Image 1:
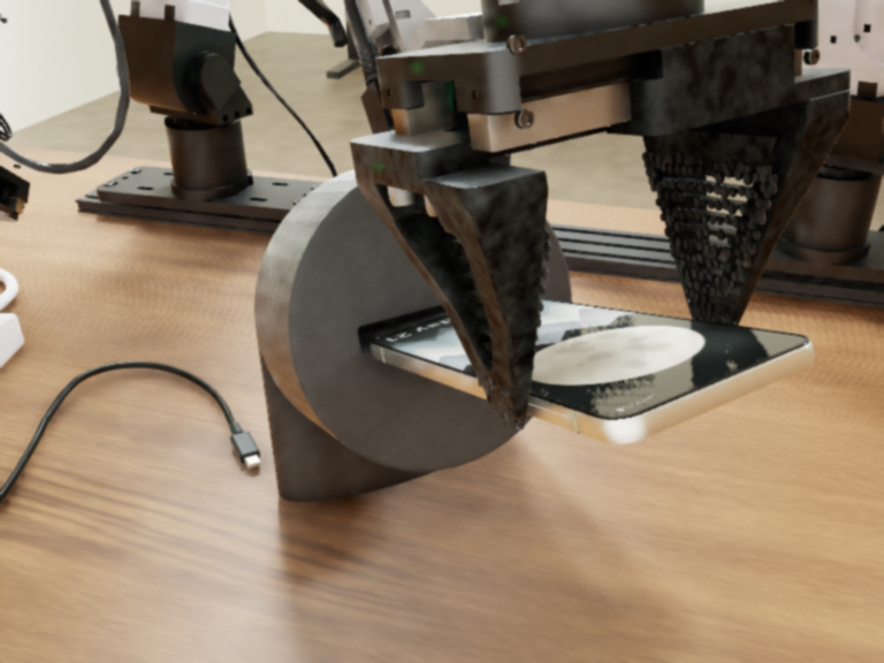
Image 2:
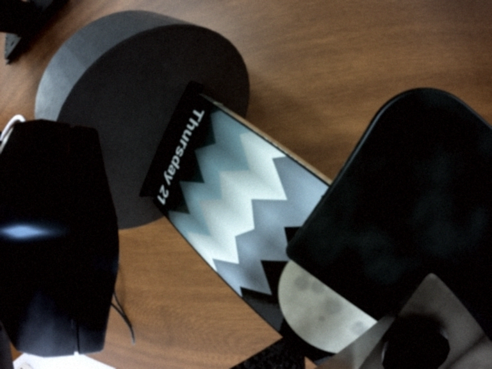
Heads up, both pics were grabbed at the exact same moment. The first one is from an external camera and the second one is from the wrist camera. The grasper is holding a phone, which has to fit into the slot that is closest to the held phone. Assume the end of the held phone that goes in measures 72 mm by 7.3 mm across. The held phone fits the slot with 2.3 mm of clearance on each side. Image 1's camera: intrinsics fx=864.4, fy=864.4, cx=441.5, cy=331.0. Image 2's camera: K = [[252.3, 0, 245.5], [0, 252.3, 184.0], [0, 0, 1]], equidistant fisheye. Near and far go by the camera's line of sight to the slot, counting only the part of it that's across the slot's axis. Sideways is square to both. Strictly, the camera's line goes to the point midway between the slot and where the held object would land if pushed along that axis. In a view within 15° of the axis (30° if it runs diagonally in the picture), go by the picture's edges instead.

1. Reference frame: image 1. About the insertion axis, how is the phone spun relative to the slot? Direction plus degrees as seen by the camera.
CCW 2°
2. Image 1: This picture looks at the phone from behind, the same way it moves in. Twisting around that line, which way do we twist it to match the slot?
Clockwise.
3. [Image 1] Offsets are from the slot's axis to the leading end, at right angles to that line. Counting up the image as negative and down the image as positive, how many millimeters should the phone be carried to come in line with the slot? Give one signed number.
-2.2 mm
